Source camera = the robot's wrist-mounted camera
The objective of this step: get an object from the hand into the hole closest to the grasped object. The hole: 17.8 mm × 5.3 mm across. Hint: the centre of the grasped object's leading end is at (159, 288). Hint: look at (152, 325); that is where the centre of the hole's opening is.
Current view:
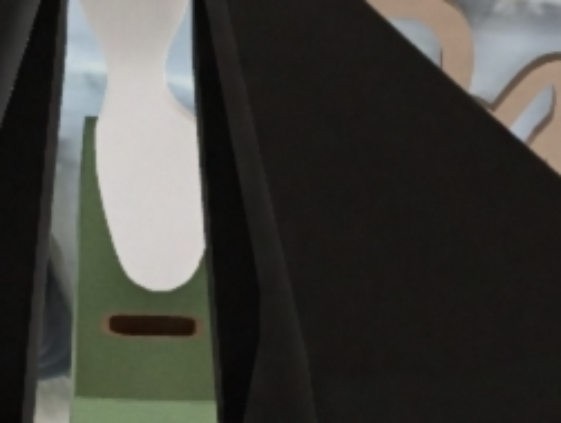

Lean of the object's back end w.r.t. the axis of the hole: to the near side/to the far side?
Near side
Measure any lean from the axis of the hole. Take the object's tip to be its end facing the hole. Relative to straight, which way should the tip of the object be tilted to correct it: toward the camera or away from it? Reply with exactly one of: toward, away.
toward
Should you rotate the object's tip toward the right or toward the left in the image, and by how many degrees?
Toward the left, 4°
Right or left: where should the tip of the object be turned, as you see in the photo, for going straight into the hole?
left
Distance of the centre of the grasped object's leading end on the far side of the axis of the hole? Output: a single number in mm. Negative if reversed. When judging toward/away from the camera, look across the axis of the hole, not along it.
0
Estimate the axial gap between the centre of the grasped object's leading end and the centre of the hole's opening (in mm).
16 mm
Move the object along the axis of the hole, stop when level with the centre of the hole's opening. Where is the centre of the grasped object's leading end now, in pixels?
(152, 325)
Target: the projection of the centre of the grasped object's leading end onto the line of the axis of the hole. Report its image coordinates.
(160, 288)
